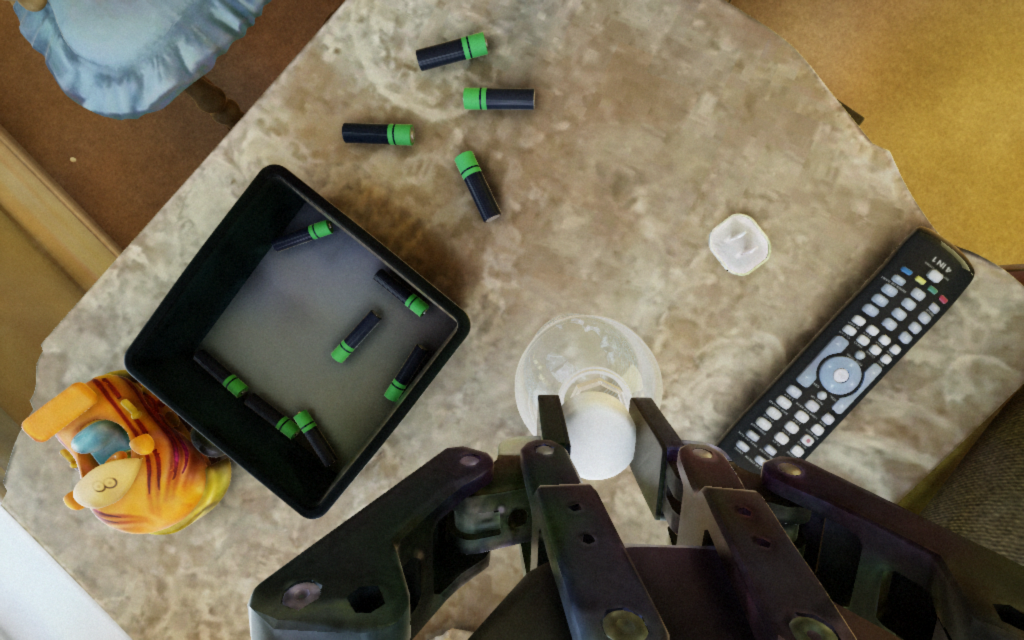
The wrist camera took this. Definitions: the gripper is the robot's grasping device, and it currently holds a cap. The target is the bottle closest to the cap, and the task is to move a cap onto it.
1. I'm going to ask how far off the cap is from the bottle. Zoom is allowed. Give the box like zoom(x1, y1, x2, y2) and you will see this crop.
zoom(530, 350, 670, 490)
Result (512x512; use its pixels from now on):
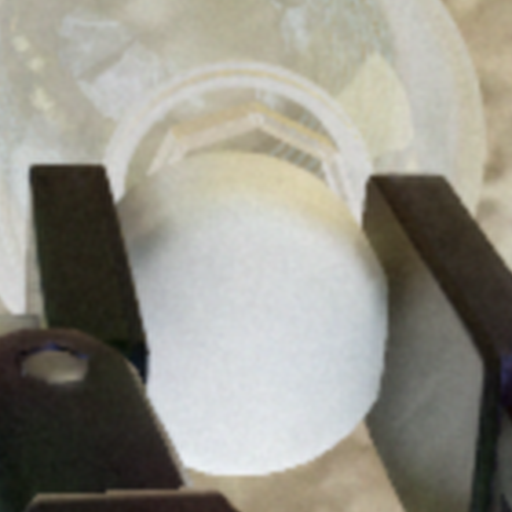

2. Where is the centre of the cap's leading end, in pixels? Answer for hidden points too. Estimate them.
(226, 290)

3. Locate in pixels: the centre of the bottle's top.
(251, 228)

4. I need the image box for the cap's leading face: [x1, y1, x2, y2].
[78, 150, 373, 426]

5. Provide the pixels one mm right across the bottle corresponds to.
10.8

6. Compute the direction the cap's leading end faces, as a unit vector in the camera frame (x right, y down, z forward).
[-0.01, -0.20, 0.98]

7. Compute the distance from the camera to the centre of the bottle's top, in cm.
17.9 cm

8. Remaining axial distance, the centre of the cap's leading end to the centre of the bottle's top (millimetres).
Hard to tell from nearly end-on: roughly 0 to 14 mm. A side view would help.

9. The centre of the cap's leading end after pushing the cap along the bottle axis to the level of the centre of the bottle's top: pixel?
(221, 276)

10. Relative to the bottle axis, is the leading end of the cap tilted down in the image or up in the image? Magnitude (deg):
10° up

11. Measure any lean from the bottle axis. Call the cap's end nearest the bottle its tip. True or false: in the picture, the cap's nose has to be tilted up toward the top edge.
False

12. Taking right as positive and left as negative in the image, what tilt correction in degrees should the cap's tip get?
5°

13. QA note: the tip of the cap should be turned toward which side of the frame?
Right

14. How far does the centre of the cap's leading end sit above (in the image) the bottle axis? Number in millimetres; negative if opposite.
-5

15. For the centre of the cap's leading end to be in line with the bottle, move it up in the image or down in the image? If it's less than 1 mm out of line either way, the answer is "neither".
Up
